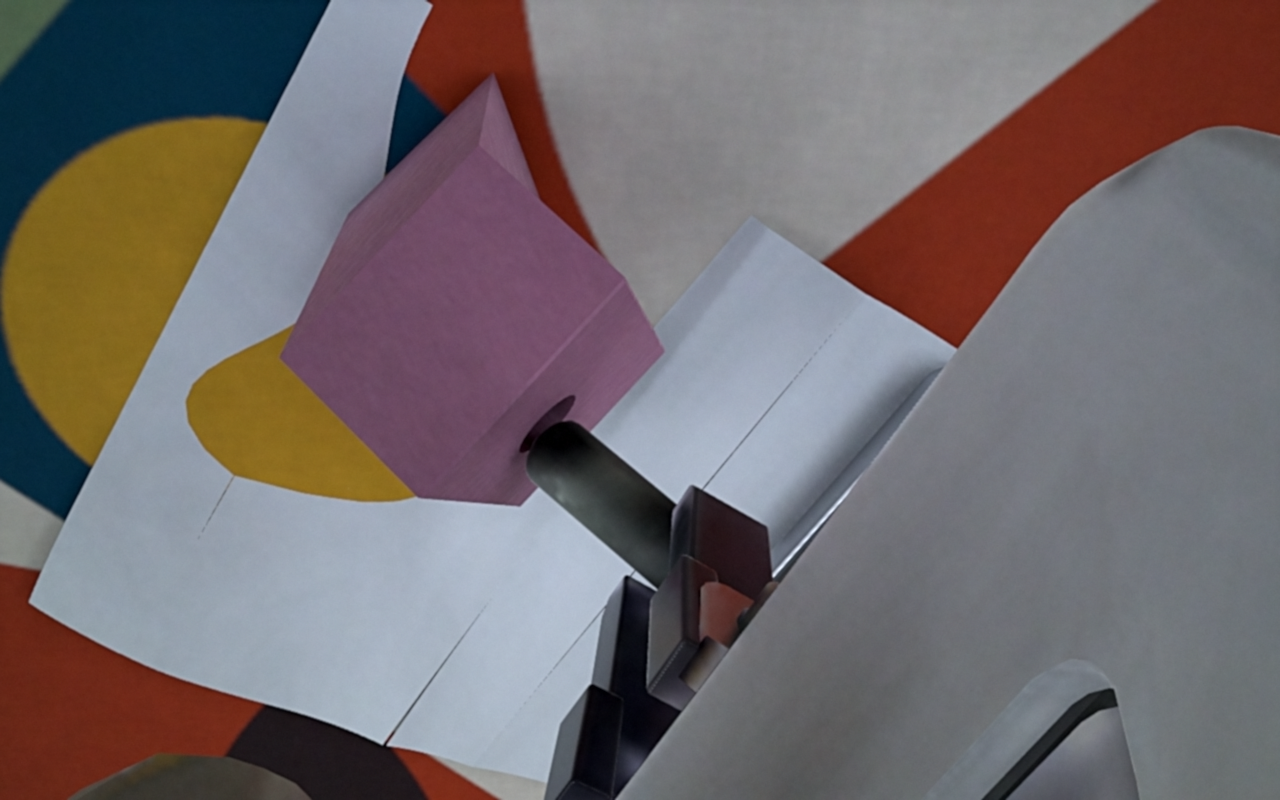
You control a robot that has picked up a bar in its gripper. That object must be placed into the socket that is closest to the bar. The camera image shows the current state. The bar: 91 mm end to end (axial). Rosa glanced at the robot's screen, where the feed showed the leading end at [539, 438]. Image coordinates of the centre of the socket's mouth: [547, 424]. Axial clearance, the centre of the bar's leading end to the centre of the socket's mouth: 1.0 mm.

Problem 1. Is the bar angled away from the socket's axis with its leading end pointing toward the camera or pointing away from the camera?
Away

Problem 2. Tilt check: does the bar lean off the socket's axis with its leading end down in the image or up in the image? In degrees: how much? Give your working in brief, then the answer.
Leading end at [539, 438]
30 mm back along its center line: [648, 531]
If it were straight, that would be at [644, 539]
The difference has a component of 9.3 px up in the image
At about 5.0 px/mm, that's 9.3 / 5.0 = 1.9 mm
Its tail end leans asin(1.9 / 30) = 4° that way, so its leading end points down in the image
So: 4° down

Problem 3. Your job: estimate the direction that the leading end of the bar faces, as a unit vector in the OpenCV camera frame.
[-0.75, -0.60, 0.27]

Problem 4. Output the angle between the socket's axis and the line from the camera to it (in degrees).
77

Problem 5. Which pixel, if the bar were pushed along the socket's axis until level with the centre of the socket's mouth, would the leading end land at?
[536, 435]
